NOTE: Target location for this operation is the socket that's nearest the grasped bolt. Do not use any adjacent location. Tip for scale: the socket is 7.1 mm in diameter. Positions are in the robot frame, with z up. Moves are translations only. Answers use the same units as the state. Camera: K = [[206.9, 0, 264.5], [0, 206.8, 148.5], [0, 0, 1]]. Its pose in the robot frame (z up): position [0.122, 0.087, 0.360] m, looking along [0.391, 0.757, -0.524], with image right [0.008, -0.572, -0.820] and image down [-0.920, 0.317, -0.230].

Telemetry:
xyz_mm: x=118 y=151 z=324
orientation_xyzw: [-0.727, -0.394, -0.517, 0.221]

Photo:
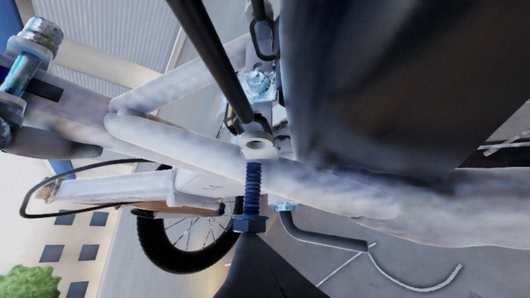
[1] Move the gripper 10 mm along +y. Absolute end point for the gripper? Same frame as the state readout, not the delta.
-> x=118 y=161 z=324
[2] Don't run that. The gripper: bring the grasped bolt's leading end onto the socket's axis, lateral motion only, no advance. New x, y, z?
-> x=118 y=149 z=325
